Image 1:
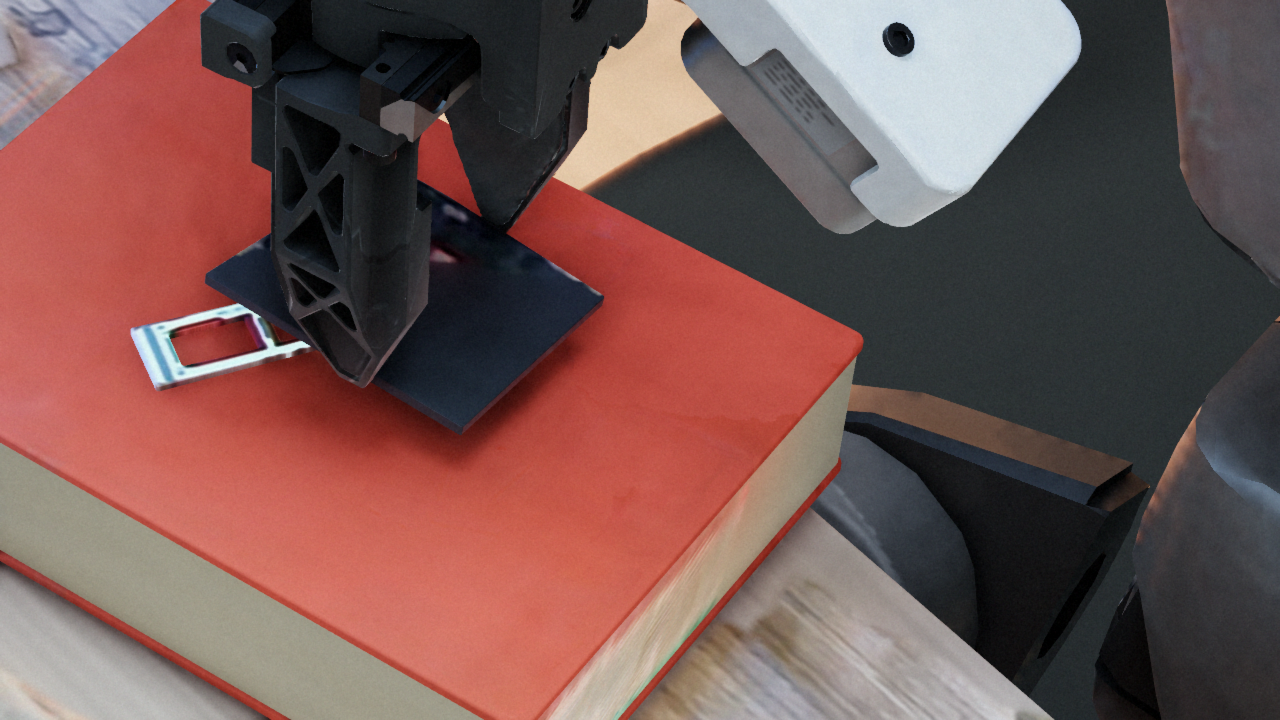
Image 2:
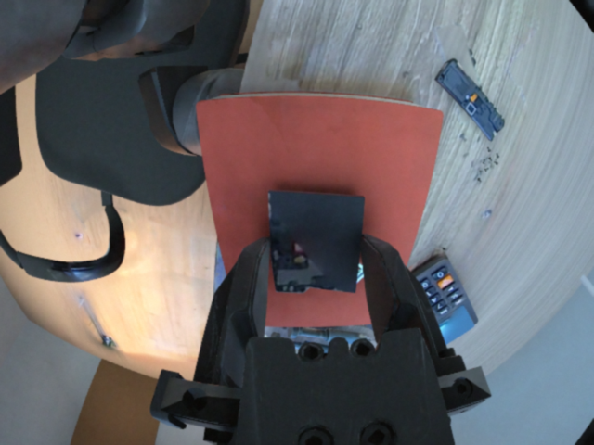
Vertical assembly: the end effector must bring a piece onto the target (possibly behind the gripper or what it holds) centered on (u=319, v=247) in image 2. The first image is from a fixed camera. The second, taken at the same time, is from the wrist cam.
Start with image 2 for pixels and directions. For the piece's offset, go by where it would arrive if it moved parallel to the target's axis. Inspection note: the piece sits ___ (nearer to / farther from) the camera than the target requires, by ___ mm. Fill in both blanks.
Nearer to, 12 mm

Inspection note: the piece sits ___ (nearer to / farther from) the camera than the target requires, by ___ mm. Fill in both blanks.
Nearer to, 12 mm

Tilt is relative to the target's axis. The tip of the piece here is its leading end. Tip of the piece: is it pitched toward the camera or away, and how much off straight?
Away, 6°

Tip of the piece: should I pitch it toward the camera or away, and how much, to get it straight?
Toward, 6°

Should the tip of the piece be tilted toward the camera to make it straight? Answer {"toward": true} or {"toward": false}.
{"toward": true}

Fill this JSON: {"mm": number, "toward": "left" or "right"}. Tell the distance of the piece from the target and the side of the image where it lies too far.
{"mm": 1, "toward": "left"}
